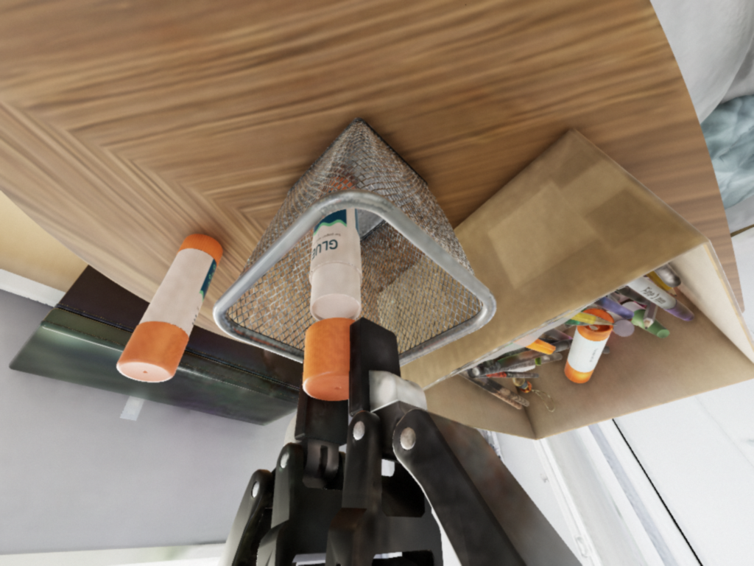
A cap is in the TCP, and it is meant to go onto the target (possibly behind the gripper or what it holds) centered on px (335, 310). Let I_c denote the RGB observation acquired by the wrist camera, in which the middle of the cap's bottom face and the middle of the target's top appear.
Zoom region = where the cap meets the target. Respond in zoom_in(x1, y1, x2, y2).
zoom_in(240, 280, 380, 420)
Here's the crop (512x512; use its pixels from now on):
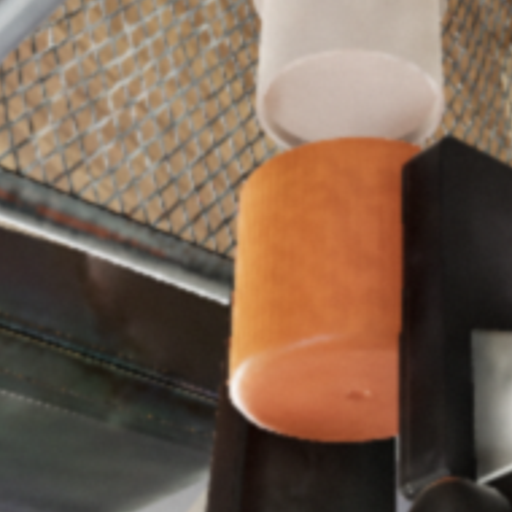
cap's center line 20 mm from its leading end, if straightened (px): (354, 356)
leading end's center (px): (356, 201)
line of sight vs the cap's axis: 58 degrees
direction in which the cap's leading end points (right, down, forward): [-0.09, -0.74, 0.66]
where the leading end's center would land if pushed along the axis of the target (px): (356, 120)
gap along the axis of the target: 12 mm

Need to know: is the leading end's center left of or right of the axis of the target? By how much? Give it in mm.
right, 1 mm

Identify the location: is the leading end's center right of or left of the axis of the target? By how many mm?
right, 1 mm

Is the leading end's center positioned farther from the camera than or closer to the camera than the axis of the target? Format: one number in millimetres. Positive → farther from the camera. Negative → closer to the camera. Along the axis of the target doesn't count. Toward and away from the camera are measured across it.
2
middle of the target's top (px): (350, 110)
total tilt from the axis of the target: 1 degree
